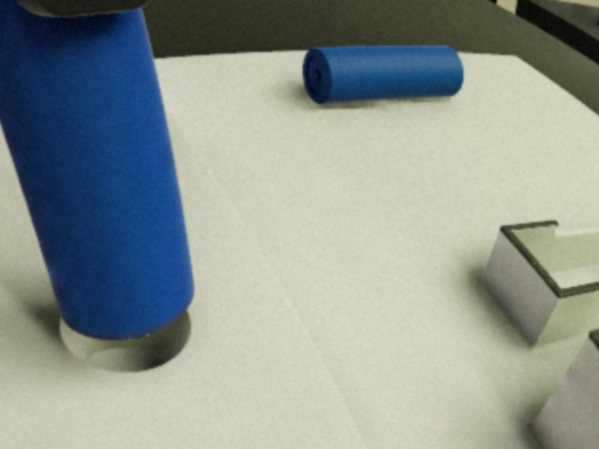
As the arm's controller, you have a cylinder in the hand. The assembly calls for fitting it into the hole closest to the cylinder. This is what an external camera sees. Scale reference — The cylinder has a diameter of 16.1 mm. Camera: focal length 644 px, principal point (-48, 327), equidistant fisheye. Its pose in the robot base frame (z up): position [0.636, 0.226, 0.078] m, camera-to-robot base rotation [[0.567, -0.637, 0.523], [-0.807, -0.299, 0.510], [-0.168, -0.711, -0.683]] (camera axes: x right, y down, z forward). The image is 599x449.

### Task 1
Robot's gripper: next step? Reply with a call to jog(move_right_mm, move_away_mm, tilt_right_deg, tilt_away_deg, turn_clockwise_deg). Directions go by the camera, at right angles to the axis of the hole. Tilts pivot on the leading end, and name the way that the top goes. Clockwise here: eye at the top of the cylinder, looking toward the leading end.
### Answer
jog(-0.1, 3.6, 11, -5, 0)
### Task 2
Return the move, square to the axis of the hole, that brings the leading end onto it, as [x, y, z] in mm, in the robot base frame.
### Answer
[3.3, 1.5, 0.0]
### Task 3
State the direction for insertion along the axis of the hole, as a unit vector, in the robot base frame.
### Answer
[0.00, 0.00, -1.00]
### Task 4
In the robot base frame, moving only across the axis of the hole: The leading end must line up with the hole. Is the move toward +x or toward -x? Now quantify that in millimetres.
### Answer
+x, 3.3 mm
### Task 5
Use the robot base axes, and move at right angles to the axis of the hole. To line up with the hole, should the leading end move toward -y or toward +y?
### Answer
+y
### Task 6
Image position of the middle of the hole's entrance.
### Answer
(125, 321)
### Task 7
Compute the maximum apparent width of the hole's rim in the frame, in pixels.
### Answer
129 px
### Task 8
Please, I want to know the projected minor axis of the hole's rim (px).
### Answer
90 px
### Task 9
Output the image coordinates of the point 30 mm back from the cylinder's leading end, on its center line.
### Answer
(63, 47)
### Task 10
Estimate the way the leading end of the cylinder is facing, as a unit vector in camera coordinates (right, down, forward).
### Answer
[0.33, 0.76, 0.56]
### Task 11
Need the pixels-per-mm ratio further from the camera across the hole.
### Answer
5.4
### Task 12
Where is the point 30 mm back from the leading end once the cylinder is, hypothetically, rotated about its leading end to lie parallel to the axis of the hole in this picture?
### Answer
(123, 49)
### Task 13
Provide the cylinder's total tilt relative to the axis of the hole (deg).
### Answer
11.7°
